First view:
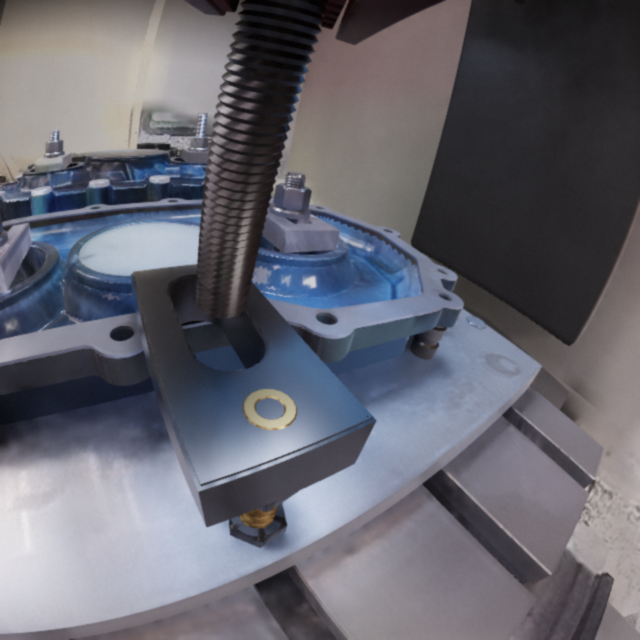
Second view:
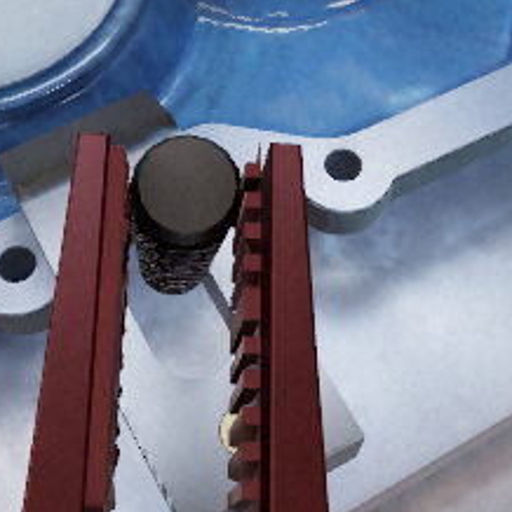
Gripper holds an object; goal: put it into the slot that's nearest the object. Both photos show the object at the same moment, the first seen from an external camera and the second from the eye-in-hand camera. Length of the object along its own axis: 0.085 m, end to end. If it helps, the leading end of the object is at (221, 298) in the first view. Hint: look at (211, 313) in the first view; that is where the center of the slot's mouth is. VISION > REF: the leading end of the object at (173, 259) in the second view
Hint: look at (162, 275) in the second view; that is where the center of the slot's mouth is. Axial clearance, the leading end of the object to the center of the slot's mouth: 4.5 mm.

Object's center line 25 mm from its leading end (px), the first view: (231, 224)
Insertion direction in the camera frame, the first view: [-0.19, 0.83, 0.52]
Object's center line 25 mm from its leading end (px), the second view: (176, 244)
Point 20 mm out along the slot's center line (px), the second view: (155, 236)
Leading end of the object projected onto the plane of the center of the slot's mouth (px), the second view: (174, 268)
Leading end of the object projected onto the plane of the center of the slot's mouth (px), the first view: (221, 311)
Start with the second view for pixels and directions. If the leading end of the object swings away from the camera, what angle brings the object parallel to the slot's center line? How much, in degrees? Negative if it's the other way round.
-17
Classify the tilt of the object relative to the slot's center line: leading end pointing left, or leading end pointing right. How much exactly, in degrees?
2° left
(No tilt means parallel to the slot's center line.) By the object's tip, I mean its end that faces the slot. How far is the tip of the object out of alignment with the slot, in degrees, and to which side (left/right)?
2 degrees, left
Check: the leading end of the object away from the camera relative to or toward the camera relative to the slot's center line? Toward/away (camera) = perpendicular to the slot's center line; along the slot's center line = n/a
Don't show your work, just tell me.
Away
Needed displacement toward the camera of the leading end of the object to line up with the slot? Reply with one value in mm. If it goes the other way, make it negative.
1.2
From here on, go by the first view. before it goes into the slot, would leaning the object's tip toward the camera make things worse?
no
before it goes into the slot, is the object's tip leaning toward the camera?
no
